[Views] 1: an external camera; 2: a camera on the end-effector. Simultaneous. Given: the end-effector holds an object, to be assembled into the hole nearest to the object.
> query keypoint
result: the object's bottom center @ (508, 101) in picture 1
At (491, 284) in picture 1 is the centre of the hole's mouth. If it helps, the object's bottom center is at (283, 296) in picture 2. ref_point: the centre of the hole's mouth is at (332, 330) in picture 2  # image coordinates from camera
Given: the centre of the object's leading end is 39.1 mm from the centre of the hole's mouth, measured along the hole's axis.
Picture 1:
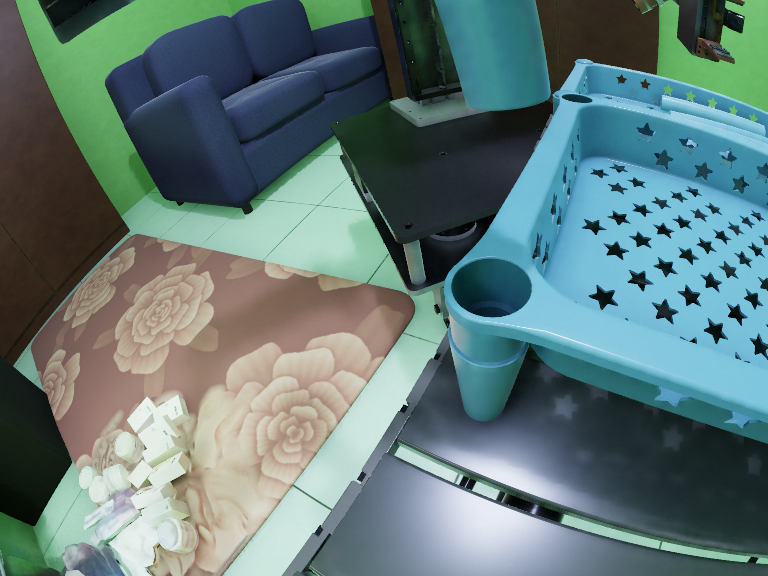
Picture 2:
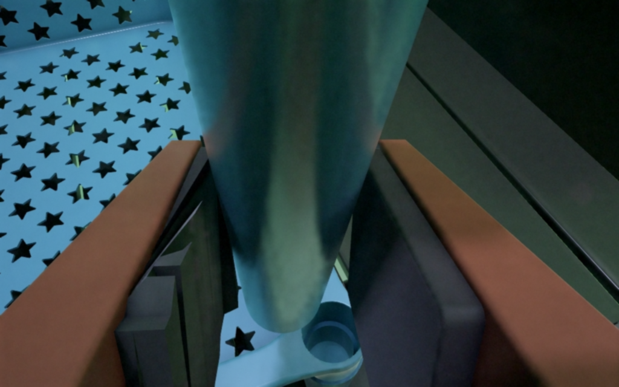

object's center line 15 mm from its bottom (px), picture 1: (493, 30)
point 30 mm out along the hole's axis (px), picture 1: (491, 170)
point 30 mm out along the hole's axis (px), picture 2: (337, 290)
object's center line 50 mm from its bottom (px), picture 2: (288, 182)
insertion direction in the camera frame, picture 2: [0.00, 0.60, 0.80]
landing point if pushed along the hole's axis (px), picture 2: (288, 348)
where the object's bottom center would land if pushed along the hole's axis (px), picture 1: (509, 246)
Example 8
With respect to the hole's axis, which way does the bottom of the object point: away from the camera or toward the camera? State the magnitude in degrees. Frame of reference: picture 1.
toward, 1 degree
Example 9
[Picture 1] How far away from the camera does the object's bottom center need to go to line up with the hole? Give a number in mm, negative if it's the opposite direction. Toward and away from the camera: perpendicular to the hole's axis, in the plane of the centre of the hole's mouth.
-14.0
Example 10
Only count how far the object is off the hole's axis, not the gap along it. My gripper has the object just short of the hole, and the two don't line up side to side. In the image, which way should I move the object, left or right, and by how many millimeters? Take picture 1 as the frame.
Left, 4.1 mm
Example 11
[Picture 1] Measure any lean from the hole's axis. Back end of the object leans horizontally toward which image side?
Left
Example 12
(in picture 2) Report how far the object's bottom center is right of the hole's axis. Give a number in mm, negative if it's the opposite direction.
-13.4
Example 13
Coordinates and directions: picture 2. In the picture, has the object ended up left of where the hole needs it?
Yes
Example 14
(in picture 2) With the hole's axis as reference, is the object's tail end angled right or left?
right
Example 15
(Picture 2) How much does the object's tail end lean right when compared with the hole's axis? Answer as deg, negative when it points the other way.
+4
